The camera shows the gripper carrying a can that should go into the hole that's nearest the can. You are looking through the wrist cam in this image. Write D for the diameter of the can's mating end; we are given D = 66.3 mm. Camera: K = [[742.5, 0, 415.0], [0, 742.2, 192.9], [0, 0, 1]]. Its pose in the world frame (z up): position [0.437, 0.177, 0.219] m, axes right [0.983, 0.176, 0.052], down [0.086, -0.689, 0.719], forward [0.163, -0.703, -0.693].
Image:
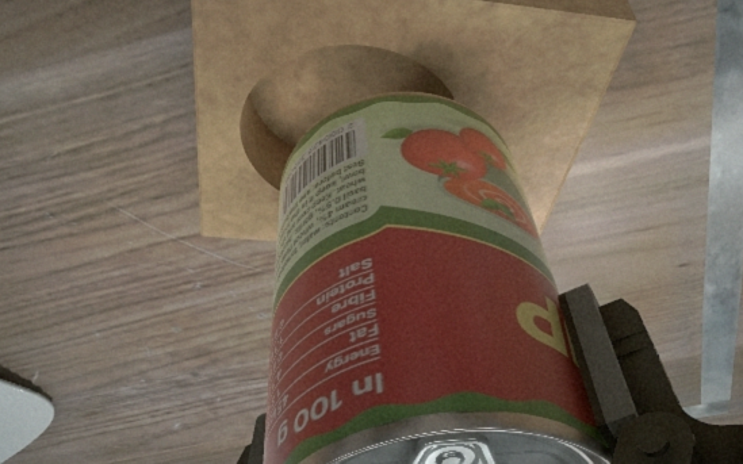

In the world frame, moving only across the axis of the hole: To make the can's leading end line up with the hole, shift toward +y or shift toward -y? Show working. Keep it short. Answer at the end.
Move to the right ≈ -13.3 mm, along [0.99, 0.15, 0.00]
Move further from the camera ≈ 1.0 mm, along [0.15, -0.99, 0.00]
y: -13.3 × 0.15 + 1.0 × -0.99 = -3.0 mm
Answer: -y

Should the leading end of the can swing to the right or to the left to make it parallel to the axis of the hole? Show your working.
Leading end at (398, 185)
50 mm back along its center line: (416, 318)
If it were straight, that would be at (405, 334)
The difference has a component of 10.1 px to the right
At about 4.22 px/mm, that's 10.1 / 4.22 = 2.4 mm
Its tail end leans asin(2.4 / 50) = 3° that way, so its leading end points to the left
Answer: right

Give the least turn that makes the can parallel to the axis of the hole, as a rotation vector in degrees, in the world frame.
[7, -2, 0]

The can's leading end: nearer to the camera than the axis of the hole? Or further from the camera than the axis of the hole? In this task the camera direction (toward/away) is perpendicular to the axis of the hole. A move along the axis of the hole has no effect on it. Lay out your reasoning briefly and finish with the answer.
Leading end at (398, 185), hole at (352, 137)
Gap along the axis ≈ 22.1 mm
Pushed straight in, it lands at (395, 134)
Its miss has a component of 2.4 px nearer to the camera
Scale that way ≈ 2.45 px/mm
Offset = 2.4 / 2.45 = 1.0 mm
Answer: nearer

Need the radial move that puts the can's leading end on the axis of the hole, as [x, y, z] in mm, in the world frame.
[-13.0, -3.0, 0.0]

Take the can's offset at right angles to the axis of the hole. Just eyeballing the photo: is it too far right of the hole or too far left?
It's too far right.

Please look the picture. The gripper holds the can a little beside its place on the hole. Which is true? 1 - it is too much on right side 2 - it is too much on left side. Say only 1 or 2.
1

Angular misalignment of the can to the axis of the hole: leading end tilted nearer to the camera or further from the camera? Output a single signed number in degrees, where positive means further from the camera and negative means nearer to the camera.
7
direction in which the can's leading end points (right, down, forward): [-0.10, -0.63, 0.77]
